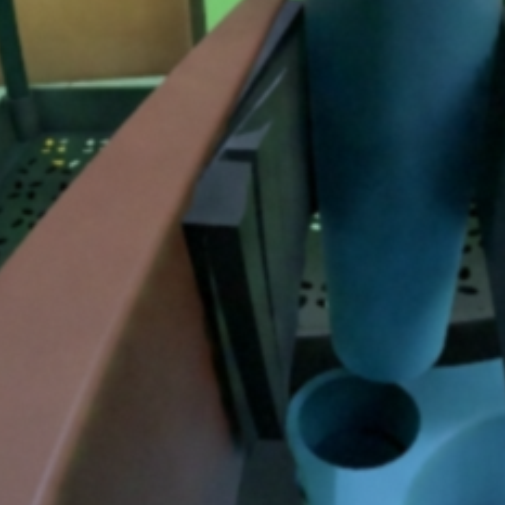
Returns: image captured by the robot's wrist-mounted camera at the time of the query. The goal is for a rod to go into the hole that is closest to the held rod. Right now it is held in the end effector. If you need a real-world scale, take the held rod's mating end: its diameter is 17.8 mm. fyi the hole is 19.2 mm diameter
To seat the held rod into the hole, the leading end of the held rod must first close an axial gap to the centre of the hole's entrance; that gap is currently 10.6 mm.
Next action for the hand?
Swing the rod's tail end 8° to the far side, pivoting on its lower end. Shift the rod 5 mm left and 8 mm to the near side. Then slide it straight in.
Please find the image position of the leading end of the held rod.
[387, 339]
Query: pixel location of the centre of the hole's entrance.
[358, 418]
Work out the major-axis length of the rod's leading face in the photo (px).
112
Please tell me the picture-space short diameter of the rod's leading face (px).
89
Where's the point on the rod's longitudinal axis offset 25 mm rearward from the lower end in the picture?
[392, 232]
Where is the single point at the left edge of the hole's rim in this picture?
[296, 416]
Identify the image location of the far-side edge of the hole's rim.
[359, 373]
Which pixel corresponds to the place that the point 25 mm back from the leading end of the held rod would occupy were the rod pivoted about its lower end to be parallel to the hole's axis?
[390, 214]
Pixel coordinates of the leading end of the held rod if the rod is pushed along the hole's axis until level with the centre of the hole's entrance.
[386, 379]
